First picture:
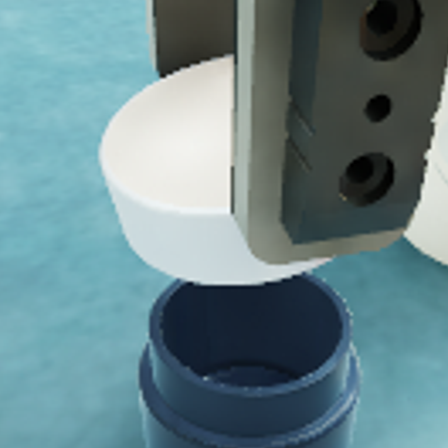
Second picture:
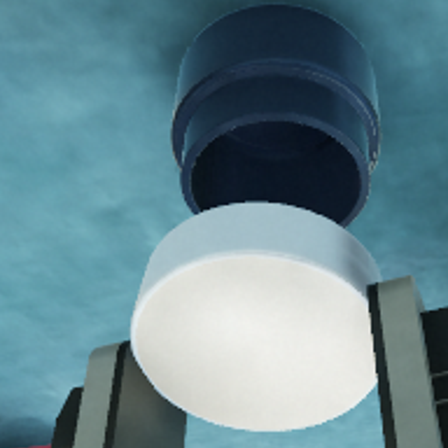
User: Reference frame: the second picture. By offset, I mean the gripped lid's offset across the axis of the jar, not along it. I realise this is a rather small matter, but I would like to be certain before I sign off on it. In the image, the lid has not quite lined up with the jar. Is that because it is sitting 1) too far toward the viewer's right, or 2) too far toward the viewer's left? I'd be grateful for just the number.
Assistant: 2
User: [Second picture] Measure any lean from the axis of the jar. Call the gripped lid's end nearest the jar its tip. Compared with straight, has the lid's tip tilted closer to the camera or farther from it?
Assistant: Farther from the camera.
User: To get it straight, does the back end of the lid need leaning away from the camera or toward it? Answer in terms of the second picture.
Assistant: Away from the camera
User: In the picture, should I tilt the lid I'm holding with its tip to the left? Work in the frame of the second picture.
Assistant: Yes
